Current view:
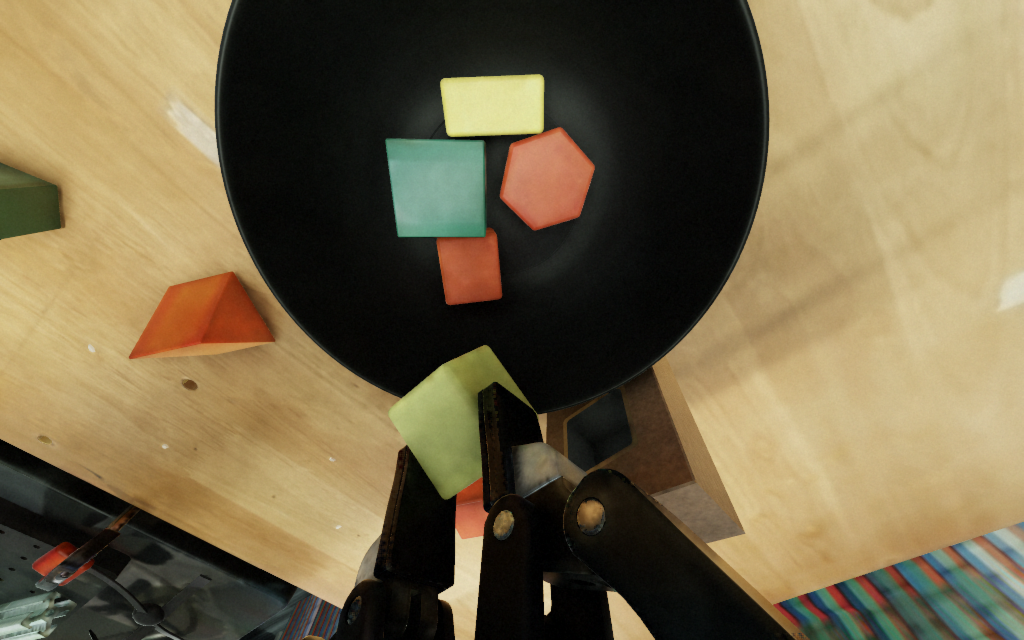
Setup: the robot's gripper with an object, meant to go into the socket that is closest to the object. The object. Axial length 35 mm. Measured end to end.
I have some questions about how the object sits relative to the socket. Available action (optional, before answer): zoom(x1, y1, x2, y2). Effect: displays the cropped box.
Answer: zoom(300, 270, 670, 640)
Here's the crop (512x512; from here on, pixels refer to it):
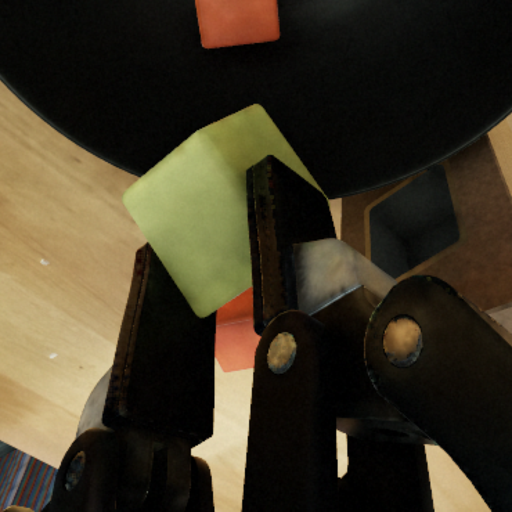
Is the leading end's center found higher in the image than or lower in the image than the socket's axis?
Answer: Lower
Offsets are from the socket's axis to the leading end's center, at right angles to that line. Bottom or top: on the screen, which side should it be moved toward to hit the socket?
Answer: top
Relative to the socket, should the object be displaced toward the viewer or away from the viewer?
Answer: Away from the viewer
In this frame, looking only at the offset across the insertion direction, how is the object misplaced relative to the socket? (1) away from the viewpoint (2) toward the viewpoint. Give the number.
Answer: 2
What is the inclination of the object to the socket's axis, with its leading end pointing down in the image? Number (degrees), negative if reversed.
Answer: 13.2
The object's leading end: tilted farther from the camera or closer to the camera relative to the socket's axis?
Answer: Closer
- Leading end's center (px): (272, 260)
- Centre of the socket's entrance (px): (409, 222)
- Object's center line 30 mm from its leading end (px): (202, 161)
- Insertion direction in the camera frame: [0.67, 0.66, 0.33]
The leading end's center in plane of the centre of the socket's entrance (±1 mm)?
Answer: No
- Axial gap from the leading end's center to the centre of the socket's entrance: 35.3 mm
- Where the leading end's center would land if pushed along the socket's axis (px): (360, 328)
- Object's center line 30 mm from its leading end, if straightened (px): (181, 189)
